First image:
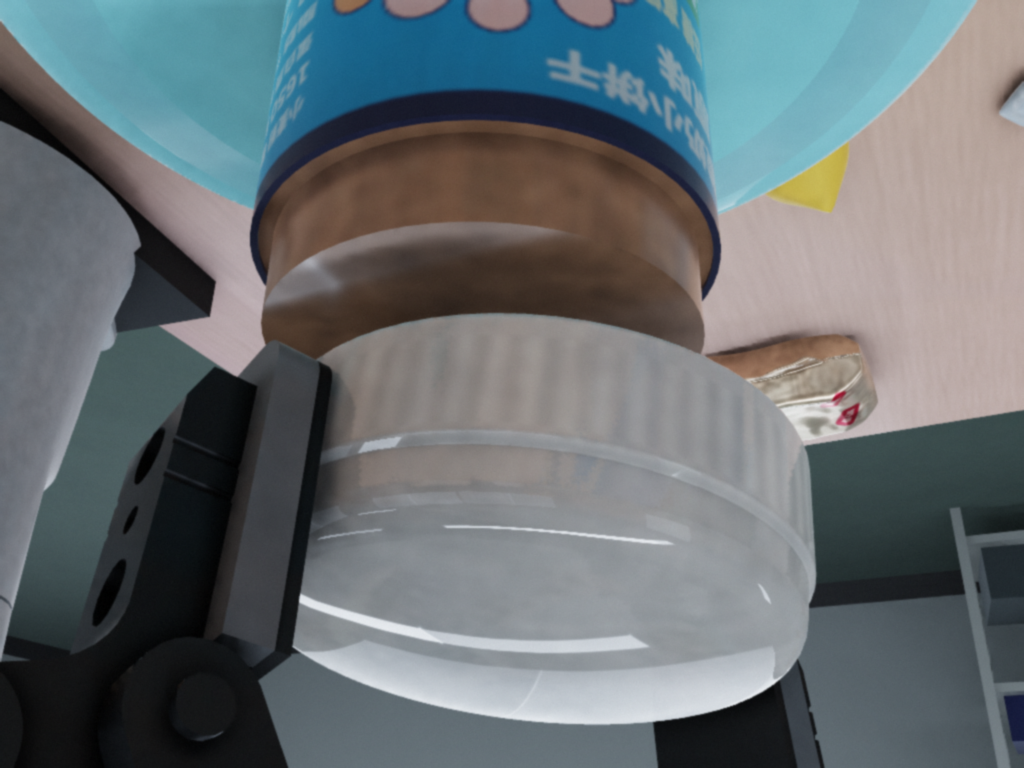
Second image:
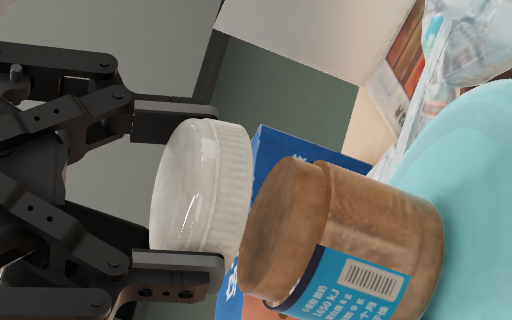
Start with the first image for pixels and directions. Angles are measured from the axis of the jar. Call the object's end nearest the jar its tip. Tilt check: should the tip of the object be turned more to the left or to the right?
left
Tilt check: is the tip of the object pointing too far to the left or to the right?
right
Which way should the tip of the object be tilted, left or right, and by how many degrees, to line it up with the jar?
Left, 6 degrees
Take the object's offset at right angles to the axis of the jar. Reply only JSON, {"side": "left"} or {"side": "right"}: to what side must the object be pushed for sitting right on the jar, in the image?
{"side": "left"}
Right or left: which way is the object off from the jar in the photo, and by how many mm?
Right, 8 mm
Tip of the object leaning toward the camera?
No
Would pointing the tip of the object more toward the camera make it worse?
No
